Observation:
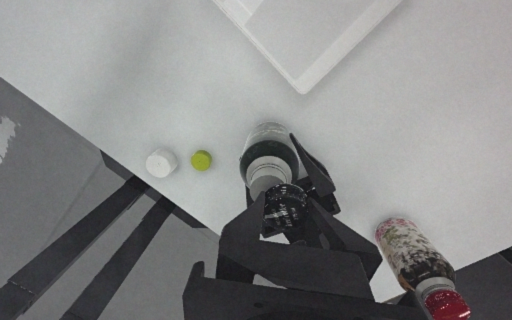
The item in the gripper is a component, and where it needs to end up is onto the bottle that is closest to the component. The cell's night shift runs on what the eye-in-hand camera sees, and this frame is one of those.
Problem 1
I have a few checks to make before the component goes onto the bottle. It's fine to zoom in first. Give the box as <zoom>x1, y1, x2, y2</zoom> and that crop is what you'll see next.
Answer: <zoom>210, 140, 330, 260</zoom>
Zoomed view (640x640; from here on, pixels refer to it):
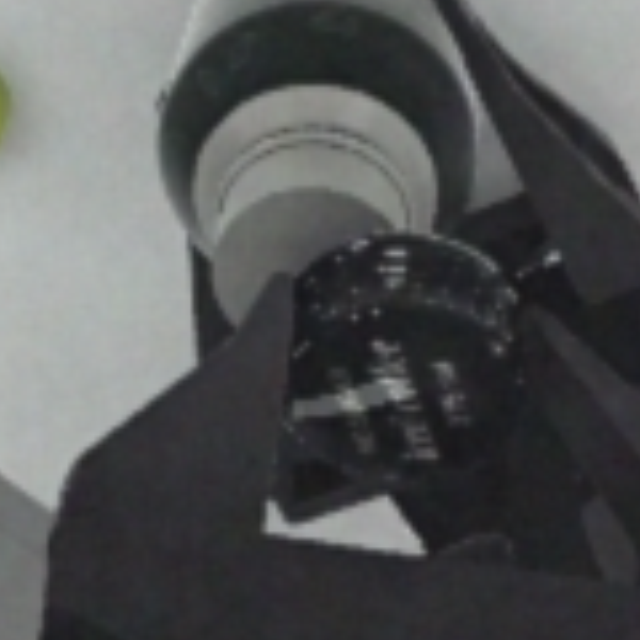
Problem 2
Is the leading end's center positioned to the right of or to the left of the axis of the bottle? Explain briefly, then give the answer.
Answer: Leading end at [397, 314], bottle at [311, 276]
Gap along the axis ≈ 4.3 mm
Pushed straight on, it lands at [396, 300]
Its miss has a component of 84.6 px right
Scale that way ≈ 5.98 px/mm
Offset = 84.6 / 5.98 = 14.1 mm
Answer: Right
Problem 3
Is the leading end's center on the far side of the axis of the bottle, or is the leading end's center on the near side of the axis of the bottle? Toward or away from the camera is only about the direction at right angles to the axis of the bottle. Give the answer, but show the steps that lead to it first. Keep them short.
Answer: Leading end at [397, 314], bottle at [311, 276]
Gap along the axis ≈ 4.3 mm
Pushed straight on, it lands at [396, 300]
Its miss has a component of 23.8 px to the far side
Scale that way ≈ 5.06 px/mm
Offset = 23.8 / 5.06 = 4.7 mm
Answer: Far side
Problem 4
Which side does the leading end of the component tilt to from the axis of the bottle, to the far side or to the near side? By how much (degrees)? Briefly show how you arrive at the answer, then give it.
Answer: Leading end at [397, 314]
10 mm back along its center line: [399, 359]
If it were straight, that would be at [399, 351]
The difference has a component of 8.8 px to the far side
At about 5.25 px/mm, that's 8.8 / 5.25 = 1.7 mm
Its rear end leans asin(1.7 / 10) = 10° that way, so its leading end points to the near side
Answer: 10° to the near side
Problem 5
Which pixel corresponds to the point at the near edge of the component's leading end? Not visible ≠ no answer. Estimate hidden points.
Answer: [398, 225]
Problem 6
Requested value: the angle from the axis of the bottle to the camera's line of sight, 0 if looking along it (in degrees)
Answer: 32
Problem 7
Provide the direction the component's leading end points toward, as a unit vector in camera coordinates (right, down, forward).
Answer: [0.07, -0.56, 0.83]
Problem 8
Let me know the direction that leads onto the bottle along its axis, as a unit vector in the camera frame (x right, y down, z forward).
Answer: [0.08, -0.41, 0.91]
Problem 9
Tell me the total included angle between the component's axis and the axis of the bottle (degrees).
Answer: 10
